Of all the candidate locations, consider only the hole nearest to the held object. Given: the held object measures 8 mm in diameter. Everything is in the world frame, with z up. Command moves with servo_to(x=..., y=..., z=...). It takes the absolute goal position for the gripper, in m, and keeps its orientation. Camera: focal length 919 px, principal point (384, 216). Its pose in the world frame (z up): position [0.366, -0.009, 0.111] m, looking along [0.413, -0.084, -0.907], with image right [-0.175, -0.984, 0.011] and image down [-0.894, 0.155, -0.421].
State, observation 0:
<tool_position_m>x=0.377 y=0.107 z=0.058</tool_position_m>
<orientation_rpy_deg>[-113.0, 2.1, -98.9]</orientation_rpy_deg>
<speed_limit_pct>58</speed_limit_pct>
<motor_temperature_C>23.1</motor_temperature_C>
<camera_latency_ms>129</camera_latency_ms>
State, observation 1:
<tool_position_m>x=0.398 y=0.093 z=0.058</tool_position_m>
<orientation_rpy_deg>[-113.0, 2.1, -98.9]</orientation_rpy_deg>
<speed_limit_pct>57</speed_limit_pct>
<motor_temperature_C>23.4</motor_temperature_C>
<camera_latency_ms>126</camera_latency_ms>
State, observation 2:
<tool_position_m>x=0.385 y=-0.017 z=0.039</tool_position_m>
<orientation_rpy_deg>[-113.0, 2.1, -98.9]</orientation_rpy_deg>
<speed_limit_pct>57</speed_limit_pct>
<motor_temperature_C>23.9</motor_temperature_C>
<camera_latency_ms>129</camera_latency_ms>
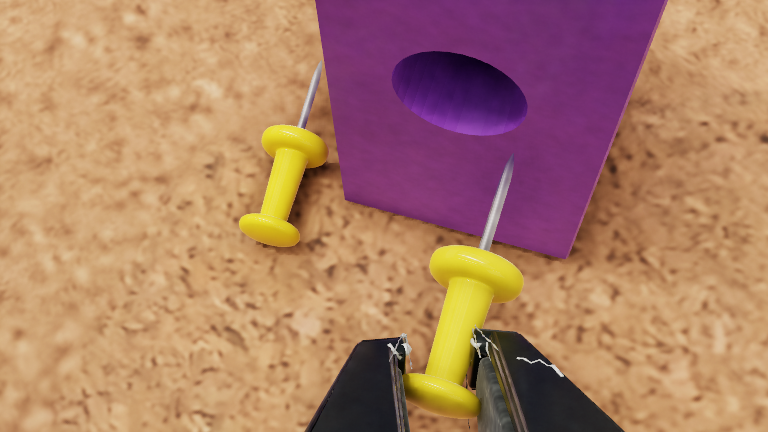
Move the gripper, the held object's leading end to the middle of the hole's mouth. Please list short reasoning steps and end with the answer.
Now at x=0.385 y=-0.017 z=0.039
Move by x=0.005 y=0.004 z=0.002
x: 0.385 + 0.005 = 0.390
y: -0.017 + 0.004 = -0.013
z: 0.039 + 0.002 = 0.041
=> servo_to(x=0.390, y=-0.013, z=0.041)
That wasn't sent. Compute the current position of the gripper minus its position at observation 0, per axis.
x=0.008 y=-0.124 z=-0.019
